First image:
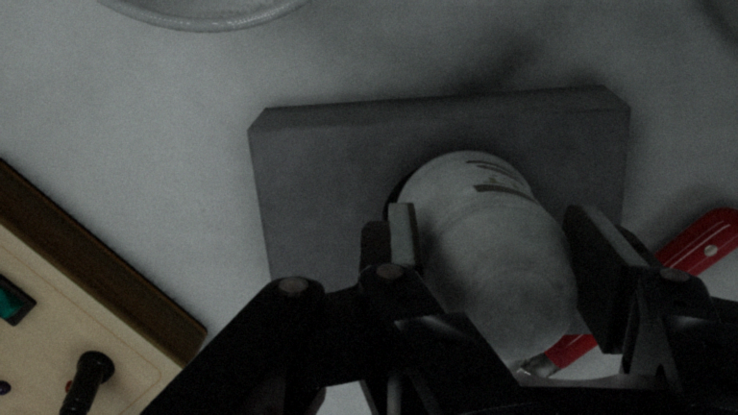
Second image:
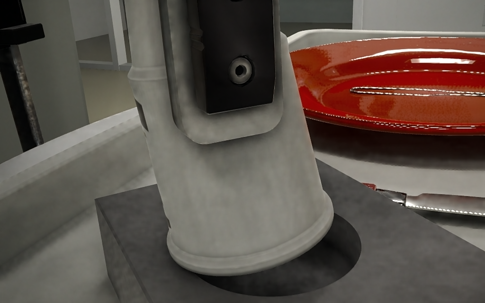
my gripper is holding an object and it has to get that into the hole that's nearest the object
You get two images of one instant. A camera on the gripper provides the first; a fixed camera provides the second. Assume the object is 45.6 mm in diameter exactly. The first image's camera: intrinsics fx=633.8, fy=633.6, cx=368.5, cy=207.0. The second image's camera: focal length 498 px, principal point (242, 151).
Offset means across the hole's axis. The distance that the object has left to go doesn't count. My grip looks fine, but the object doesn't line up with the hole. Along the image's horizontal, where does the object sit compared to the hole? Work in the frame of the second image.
To the left of it.
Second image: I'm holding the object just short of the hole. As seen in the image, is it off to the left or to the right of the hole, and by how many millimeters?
To the left, 5.5 mm
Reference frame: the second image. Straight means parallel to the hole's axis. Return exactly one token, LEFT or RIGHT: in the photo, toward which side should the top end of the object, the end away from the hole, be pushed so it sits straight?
RIGHT
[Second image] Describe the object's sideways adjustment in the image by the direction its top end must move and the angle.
Right, 10°
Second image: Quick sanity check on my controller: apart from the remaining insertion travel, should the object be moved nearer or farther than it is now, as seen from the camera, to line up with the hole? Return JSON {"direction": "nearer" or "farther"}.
{"direction": "nearer"}
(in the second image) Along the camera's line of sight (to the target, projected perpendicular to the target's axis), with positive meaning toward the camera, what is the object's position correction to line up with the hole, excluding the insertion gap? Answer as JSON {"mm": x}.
{"mm": 0.8}
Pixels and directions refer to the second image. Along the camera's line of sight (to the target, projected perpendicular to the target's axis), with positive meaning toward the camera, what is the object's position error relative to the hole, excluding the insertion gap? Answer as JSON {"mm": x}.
{"mm": -0.8}
